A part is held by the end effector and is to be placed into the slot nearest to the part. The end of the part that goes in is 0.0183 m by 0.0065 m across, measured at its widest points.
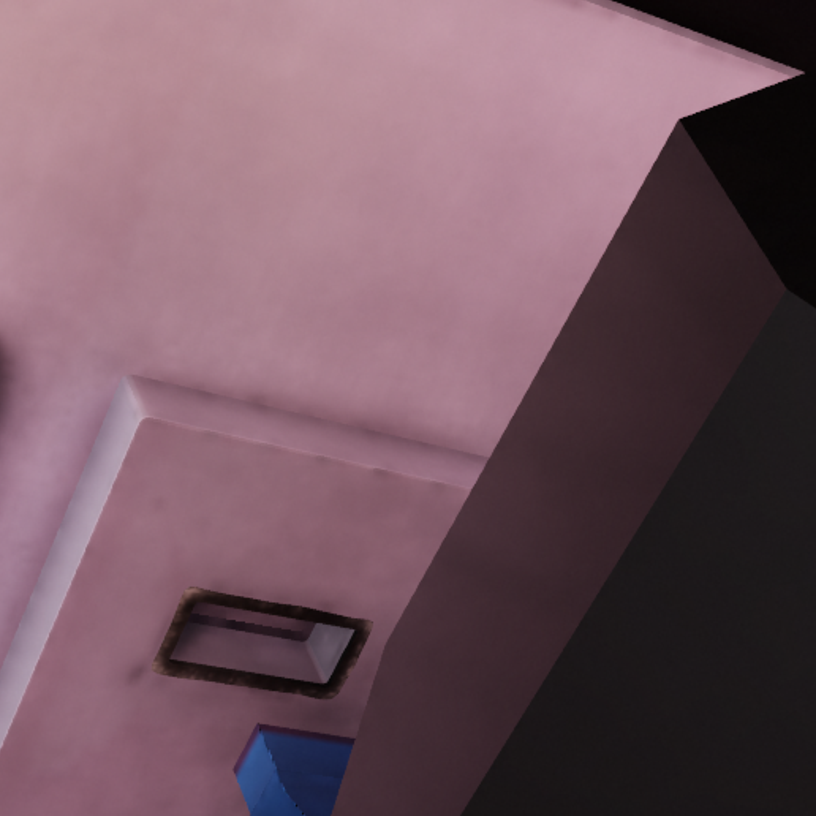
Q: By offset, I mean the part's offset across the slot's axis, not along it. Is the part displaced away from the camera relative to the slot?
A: Yes

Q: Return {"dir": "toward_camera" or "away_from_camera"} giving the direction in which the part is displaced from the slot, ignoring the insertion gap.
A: {"dir": "away_from_camera"}

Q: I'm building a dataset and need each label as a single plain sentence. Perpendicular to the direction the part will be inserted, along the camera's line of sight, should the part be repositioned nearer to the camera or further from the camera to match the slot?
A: It should be repositioned nearer to the camera.
